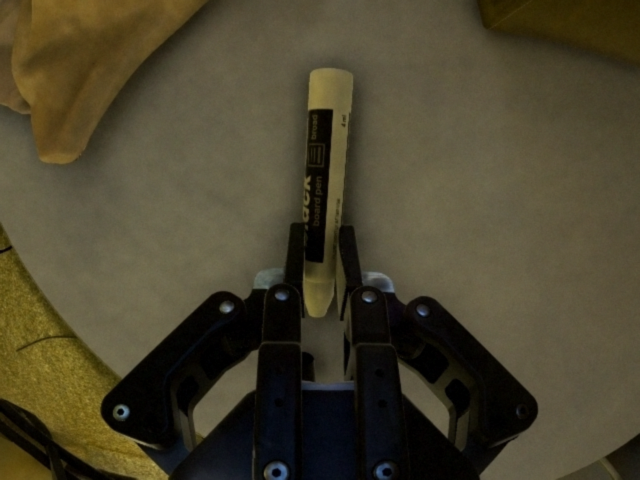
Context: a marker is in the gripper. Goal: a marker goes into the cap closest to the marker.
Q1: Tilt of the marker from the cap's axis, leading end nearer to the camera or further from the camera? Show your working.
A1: If it were straight, the marker would be seen about 65° from end-on
It's seen about 63° from end-on
Its rear end leans 65 - 63 = 2° nearer to the camera, so its leading end points further from the camera
Final answer: Further
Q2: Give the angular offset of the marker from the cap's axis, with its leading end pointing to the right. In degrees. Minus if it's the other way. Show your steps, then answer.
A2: Leading end at [316, 313]
50 mm back along its center line: [323, 209]
If it were straight, that would be at [319, 209]
The difference has a component of 3.6 px to the right
At about 2.29 px/mm, that's 3.6 / 2.29 = 1.6 mm
Its rear end leans asin(1.6 / 50) = 2° that way, so its leading end points to the left
Final answer: -2
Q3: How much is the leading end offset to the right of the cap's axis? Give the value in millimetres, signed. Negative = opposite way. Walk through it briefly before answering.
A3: Leading end at [316, 313], cap at [299, 359]
Gap along the axis ≈ 25.4 mm
Pushed straight in, it lands at [315, 357]
Its miss has a component of 16.0 px to the right
Scale that way ≈ 1.97 px/mm
Offset = 16.0 / 1.97 = 8.1 mm
Final answer: 8.1
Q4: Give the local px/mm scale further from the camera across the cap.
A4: 1.1
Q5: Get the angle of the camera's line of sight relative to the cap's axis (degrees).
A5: 56 degrees
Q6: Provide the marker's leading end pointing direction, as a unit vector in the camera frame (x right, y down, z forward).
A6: [-0.06, 0.97, 0.24]
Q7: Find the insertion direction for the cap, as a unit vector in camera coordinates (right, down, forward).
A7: [-0.03, 0.98, 0.21]
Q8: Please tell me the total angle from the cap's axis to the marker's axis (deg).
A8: 2 degrees
